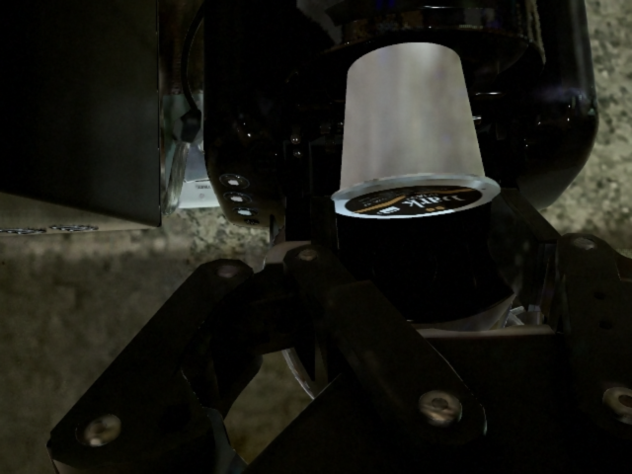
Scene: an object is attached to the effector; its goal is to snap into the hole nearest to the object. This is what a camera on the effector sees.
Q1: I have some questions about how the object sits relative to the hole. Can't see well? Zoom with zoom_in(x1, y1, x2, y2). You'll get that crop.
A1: zoom_in(190, 0, 540, 350)
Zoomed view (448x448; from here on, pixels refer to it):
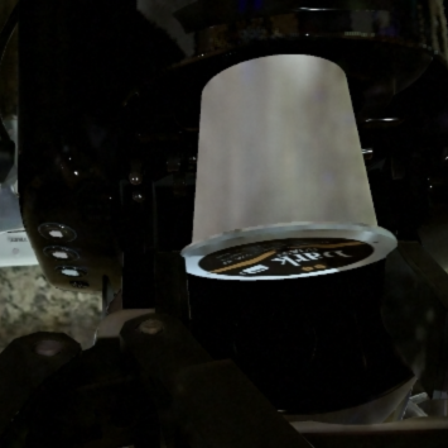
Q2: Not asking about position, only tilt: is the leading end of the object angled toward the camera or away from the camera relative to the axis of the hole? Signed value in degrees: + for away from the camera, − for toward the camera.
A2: 4.9
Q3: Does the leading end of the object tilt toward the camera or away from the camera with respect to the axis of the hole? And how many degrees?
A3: away, 4.9°
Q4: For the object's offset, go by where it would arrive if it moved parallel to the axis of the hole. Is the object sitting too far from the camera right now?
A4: No
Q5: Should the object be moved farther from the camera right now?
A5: Yes
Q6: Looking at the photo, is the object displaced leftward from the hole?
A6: Yes
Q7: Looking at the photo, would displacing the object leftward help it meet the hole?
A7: No
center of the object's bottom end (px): (272, 91)
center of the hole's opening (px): (281, 113)
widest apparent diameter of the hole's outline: 162 px
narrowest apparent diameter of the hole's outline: 54 px
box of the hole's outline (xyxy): [203, 81, 364, 138]
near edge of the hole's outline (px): (280, 82)
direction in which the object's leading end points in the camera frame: [-0.04, -0.99, 0.16]
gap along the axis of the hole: 4.3 mm
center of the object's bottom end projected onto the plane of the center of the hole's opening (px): (271, 74)
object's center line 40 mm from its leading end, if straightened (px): (282, 249)
